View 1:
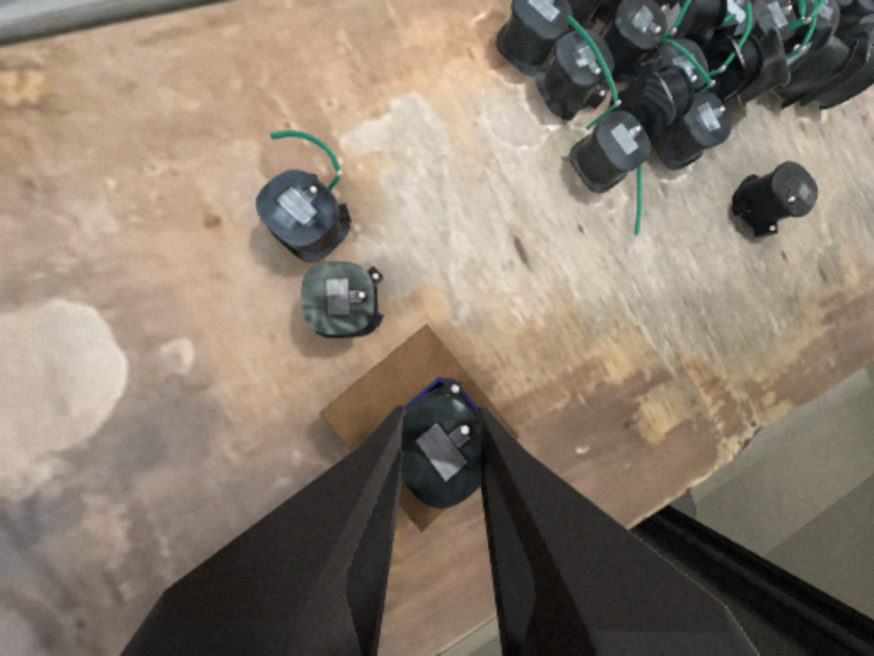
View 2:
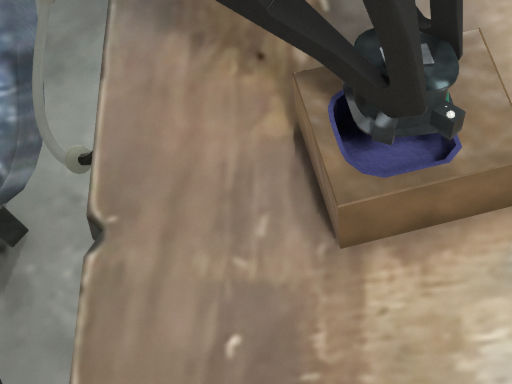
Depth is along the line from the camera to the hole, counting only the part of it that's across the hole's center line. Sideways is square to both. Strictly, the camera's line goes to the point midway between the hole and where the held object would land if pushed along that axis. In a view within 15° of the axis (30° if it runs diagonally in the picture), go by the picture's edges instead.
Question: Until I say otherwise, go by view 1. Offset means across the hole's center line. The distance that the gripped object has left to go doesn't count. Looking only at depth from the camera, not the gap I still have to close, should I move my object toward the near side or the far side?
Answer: Toward the far side.
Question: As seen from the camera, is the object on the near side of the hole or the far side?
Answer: near
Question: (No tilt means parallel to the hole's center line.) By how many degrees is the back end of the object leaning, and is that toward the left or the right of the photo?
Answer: 6°, toward the left.
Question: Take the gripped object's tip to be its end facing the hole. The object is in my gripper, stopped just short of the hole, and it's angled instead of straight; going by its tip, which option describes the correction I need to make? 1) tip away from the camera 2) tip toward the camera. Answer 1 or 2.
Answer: 2
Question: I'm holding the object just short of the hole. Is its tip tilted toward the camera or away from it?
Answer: Away from the camera.
